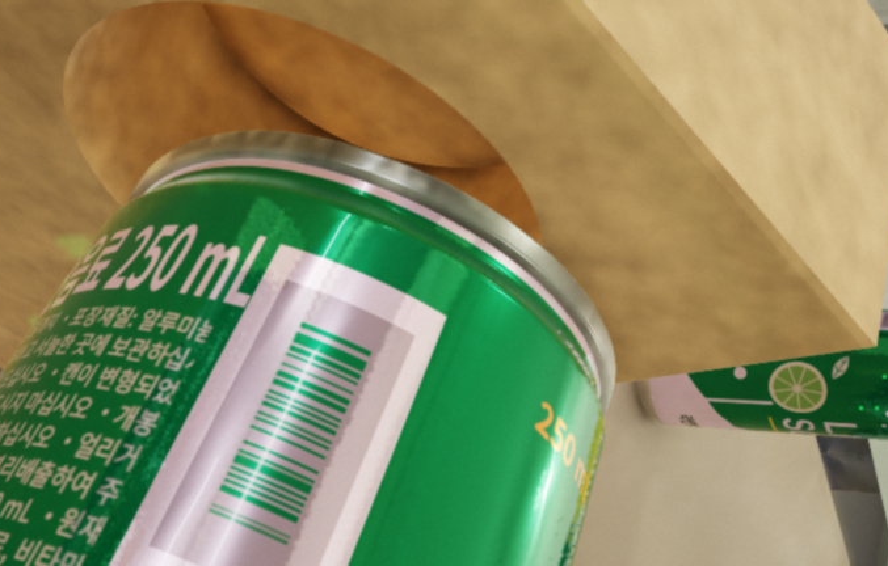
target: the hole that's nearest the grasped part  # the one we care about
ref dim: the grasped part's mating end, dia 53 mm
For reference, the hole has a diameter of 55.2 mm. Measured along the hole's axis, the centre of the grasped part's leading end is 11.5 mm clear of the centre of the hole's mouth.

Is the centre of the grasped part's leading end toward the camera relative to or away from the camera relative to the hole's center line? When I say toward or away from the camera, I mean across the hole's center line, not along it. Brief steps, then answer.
Leading end at [367, 308], hole at [296, 199]
Gap along the axis ≈ 11.5 mm
Pushed straight in, it lands at [405, 220]
Its miss has a component of 27.7 px toward the camera
Scale that way ≈ 5.04 px/mm
Offset = 27.7 / 5.04 = 5.5 mm
Answer: Toward
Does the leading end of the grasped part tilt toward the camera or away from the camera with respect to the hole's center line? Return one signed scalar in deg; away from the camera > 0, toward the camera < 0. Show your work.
Leading end at [367, 308]
20 mm back along its center line: [287, 483]
If it were straight, that would be at [289, 486]
The difference has a component of 1.5 px toward the camera
At about 3.63 px/mm, that's 1.5 / 3.63 = 0.4 mm
Its tail end leans asin(0.4 / 20) = 1° that way, so its leading end points away from the camera
Answer: 1
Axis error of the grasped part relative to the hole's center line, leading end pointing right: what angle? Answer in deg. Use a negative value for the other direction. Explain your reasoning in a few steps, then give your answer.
Leading end at [367, 308]
20 mm back along its center line: [287, 483]
If it were straight, that would be at [289, 486]
The difference has a component of 2.8 px left
At about 11.0 px/mm, that's 2.8 / 11.0 = 0.3 mm
Its tail end leans asin(0.3 / 20) = 1° that way, so its leading end points right
Answer: 1
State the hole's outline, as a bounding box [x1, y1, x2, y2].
[63, 0, 541, 343]
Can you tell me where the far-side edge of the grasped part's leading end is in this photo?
[313, 399]
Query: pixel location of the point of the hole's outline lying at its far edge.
[256, 304]
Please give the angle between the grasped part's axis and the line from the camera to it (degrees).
60
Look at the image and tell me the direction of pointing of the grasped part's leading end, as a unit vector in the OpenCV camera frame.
[0.35, -0.78, 0.52]
